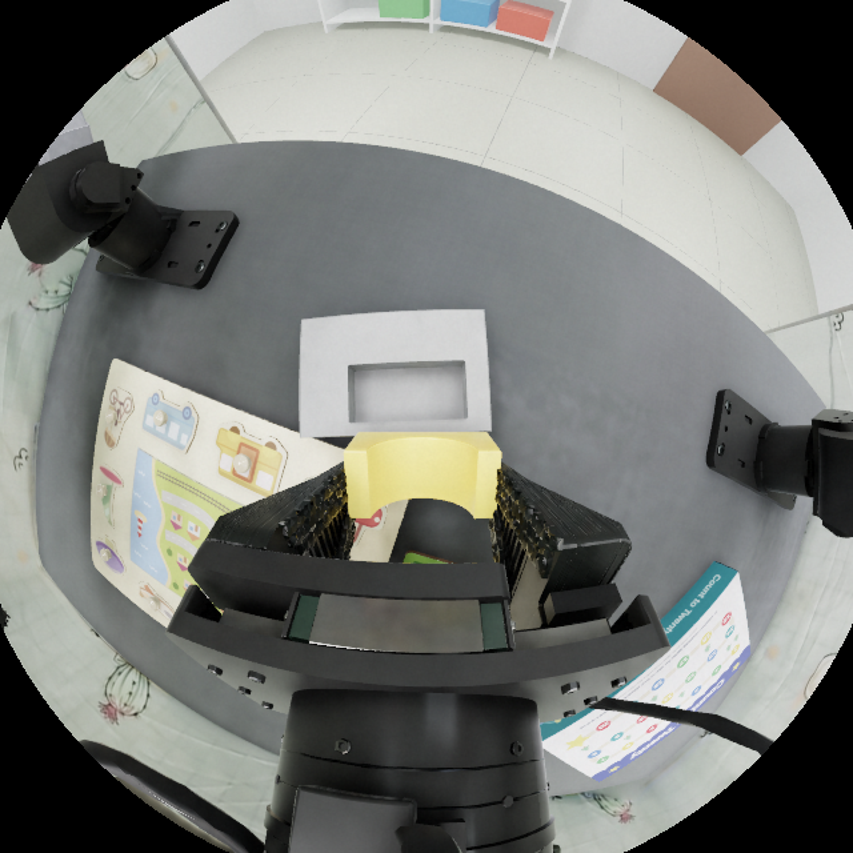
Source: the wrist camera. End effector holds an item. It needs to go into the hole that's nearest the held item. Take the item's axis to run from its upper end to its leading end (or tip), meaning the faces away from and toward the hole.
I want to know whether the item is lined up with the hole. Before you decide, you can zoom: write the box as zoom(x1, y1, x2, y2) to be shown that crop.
zoom(280, 350, 620, 690)
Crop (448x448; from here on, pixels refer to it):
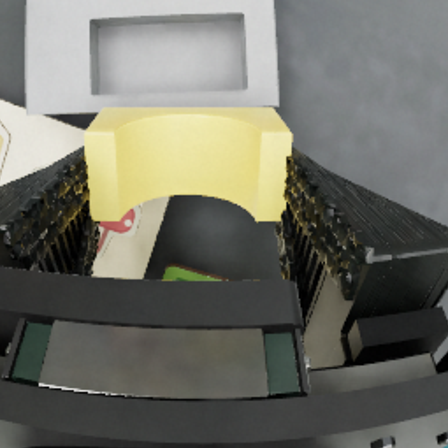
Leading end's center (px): (188, 147)
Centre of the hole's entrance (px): (167, 53)
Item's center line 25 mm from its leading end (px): (188, 176)
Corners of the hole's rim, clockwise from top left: (89, 18), (244, 12), (248, 90), (90, 95)
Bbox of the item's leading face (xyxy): [102, 106, 273, 183]
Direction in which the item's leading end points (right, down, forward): [-0.01, -0.23, 0.97]
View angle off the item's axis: 20 degrees
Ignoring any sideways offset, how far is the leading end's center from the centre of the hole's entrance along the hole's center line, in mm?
Unclear when looking along the axis: probably 0 to 15 mm. A side view would help.
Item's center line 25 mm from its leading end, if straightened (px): (187, 155)
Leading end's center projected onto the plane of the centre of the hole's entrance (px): (188, 144)
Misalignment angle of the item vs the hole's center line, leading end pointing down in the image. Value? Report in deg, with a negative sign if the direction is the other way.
-15
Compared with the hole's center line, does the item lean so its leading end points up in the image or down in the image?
Up
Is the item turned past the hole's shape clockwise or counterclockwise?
clockwise
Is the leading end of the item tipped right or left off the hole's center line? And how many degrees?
0 degrees
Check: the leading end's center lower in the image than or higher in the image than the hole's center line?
Lower
